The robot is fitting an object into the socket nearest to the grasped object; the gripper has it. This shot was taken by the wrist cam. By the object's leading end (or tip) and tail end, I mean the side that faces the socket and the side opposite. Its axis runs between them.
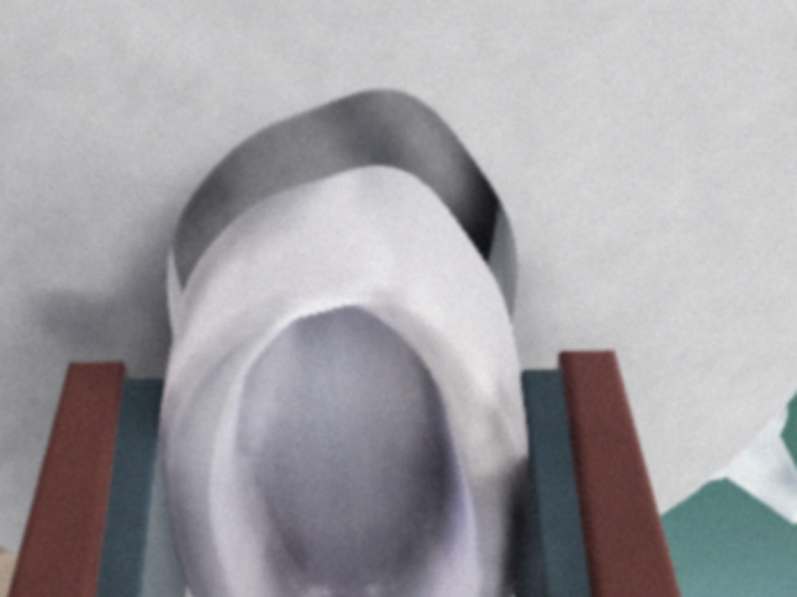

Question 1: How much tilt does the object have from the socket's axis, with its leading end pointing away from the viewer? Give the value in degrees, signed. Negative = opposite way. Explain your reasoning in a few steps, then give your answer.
Leading end at (346, 393)
10 mm back along its center line: (346, 483)
If it were straight, that would be at (357, 485)
The difference has a component of 3.0 px toward the viewer
At about 7.85 px/mm, that's 3.0 / 7.85 = 0.4 mm
Its tail end leans asin(0.4 / 10) = 2° that way, so its leading end points away from the viewer
So: 2
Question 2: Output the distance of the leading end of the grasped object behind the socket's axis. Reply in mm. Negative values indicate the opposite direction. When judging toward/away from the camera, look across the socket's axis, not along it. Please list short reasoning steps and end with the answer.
Leading end at (346, 393), socket at (345, 328)
Gap along the axis ≈ 5.7 mm
Pushed straight in, it lands at (341, 345)
Its miss has a component of 16.1 px away from the viewer
Scale that way ≈ 8.17 px/mm
Offset = 16.1 / 8.17 = 2.0 mm
So: 2.0
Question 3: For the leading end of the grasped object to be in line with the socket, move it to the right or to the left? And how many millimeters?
right, 0.5 mm
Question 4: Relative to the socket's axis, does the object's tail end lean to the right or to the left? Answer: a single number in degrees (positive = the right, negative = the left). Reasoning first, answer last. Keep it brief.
Leading end at (346, 393)
10 mm back along its center line: (346, 483)
If it were straight, that would be at (357, 485)
The difference has a component of 9.9 px to the left
At about 12.48 px/mm, that's 9.9 / 12.48 = 0.8 mm
Its tail end leans asin(0.8 / 10) = 5° that way, so its leading end points to the right
So: -5
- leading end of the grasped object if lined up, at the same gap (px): (351, 377)
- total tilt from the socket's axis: 5°
